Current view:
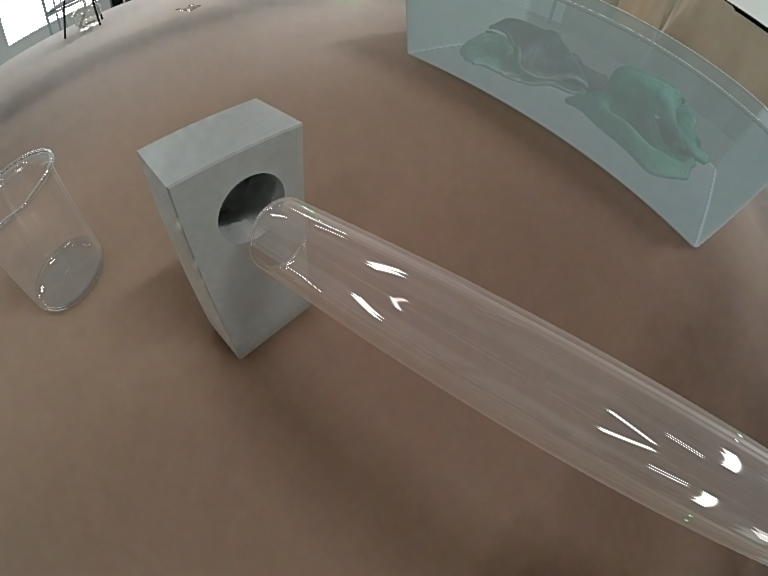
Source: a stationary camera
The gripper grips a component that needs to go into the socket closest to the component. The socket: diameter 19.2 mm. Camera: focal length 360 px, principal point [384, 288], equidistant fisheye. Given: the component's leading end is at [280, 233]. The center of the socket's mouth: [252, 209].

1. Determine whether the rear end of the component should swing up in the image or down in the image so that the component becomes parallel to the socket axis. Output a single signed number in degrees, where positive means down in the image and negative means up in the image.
8
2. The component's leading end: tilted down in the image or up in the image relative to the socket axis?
down
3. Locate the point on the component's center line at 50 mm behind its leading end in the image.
[475, 345]
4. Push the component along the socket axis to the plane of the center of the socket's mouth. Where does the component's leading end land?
[259, 215]
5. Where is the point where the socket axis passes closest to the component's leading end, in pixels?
[274, 228]
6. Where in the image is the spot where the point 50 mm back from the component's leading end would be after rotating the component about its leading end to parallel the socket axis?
[453, 382]
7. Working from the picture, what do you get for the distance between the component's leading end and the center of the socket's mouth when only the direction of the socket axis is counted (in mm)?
8.8 mm
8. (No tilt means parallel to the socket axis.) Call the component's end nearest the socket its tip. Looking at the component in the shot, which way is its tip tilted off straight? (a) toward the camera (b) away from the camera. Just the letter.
b
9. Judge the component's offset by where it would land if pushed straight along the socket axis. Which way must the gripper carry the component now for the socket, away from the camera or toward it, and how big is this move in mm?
Toward the camera, 3.1 mm.
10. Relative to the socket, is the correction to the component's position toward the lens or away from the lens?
Toward the lens
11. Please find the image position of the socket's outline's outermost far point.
[271, 226]
